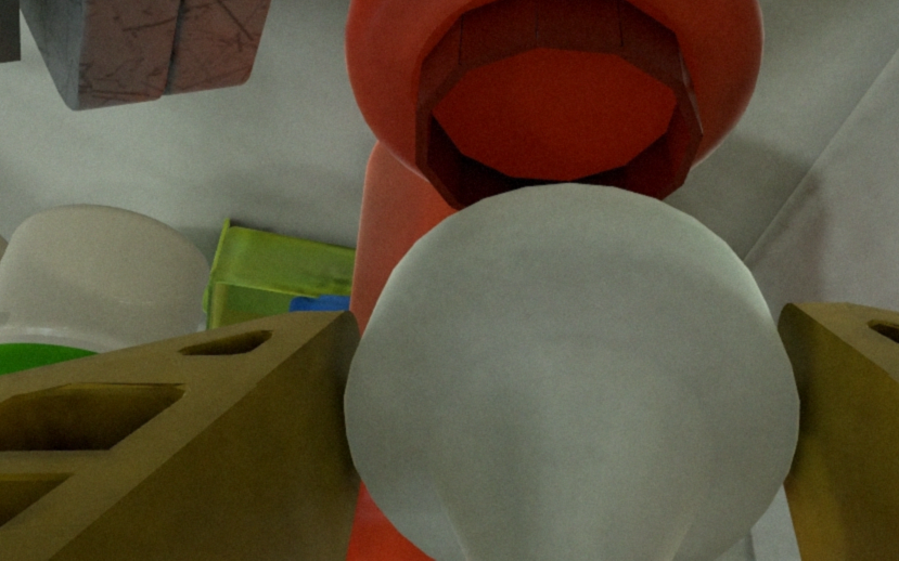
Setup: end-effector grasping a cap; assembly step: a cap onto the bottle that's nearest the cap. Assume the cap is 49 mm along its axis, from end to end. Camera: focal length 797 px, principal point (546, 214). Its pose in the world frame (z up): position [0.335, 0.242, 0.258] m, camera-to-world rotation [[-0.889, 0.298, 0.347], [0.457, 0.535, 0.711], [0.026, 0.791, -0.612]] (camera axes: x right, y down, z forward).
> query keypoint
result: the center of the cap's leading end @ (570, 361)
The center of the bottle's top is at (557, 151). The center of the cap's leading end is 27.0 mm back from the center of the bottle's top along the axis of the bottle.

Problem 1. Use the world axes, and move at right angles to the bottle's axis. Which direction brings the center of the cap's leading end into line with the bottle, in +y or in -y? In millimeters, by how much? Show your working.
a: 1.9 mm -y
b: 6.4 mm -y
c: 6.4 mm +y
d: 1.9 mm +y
Move right ≈ -0.3 mm, along [-0.91, 0.42, 0.00]
Move away from the camera ≈ -1.9 mm, along [0.42, 0.91, 0.00]
y: -0.3 × 0.42 + -1.9 × 0.91 = -1.9 mm
Final answer: a

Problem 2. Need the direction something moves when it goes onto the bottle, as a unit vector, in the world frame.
[0.00, 0.00, -1.00]

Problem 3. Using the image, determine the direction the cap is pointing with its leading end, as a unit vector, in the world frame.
[0.16, 0.43, -0.89]

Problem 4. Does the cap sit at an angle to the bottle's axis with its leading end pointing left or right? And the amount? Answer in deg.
Right, 2°

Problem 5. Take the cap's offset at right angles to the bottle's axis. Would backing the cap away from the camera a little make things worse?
Yes

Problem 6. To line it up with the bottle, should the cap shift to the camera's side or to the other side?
the camera's side

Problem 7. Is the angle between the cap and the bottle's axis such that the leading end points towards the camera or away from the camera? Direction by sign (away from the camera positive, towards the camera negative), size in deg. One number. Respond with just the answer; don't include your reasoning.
27

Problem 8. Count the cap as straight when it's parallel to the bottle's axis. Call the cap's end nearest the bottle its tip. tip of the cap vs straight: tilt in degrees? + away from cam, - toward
+27°

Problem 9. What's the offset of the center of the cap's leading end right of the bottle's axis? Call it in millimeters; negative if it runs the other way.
0.3

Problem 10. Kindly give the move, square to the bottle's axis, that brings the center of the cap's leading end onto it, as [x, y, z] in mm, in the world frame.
[-0.5, -1.9, 0.0]
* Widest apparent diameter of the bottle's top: 288 px
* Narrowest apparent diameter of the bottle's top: 194 px
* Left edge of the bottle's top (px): (414, 158)
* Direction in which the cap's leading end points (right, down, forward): [0.04, -0.42, 0.91]
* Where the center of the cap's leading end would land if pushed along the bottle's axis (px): (560, 161)
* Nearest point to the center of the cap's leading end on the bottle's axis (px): (566, 353)
